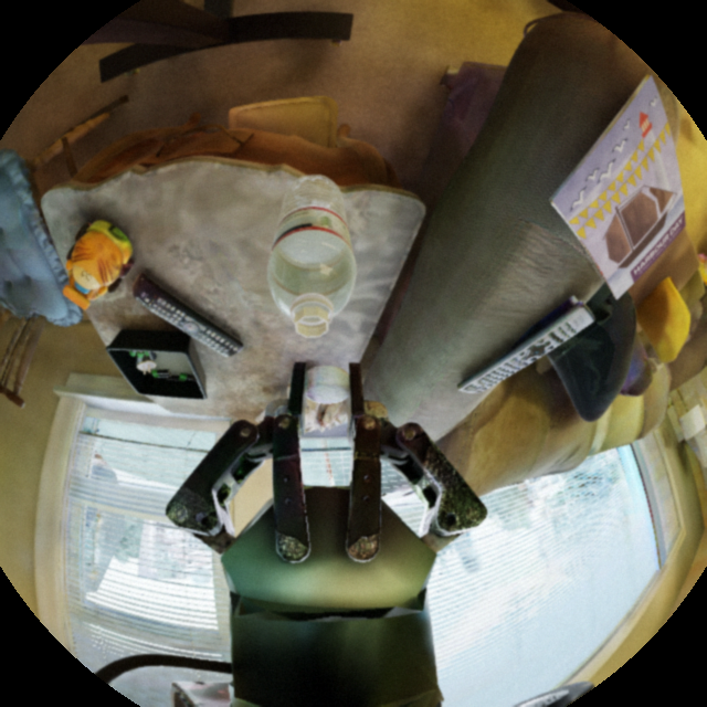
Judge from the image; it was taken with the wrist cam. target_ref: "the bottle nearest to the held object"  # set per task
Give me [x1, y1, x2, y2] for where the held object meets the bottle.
[250, 280, 390, 420]
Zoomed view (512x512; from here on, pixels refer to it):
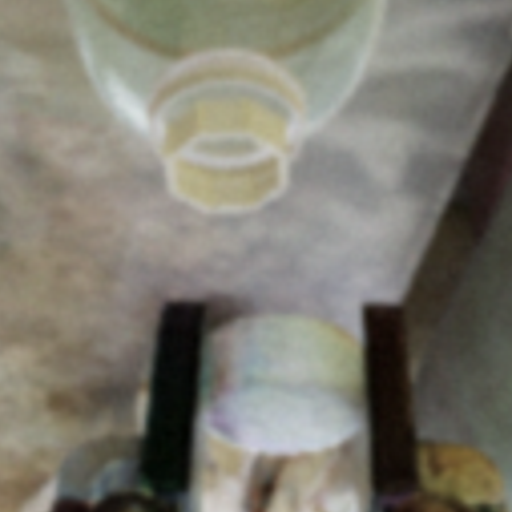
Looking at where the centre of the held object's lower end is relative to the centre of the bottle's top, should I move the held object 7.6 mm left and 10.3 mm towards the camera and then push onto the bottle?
No. Tilt the held object's back end 4° right, pivoting on its leading end. Then make that move, and slide it straight on.
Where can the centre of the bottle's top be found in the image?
(227, 174)
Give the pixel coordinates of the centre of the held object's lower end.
(281, 358)
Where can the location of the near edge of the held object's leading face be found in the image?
(280, 313)
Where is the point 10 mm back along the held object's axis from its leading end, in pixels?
(280, 416)
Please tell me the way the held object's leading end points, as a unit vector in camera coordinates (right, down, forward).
[-0.04, -0.83, 0.56]
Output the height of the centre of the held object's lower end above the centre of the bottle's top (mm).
29.4 mm
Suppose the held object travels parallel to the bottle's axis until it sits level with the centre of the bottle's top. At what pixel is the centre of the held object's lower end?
(273, 211)
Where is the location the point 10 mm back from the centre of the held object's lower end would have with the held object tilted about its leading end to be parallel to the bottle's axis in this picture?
(284, 415)
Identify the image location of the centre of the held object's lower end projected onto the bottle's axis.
(229, 325)
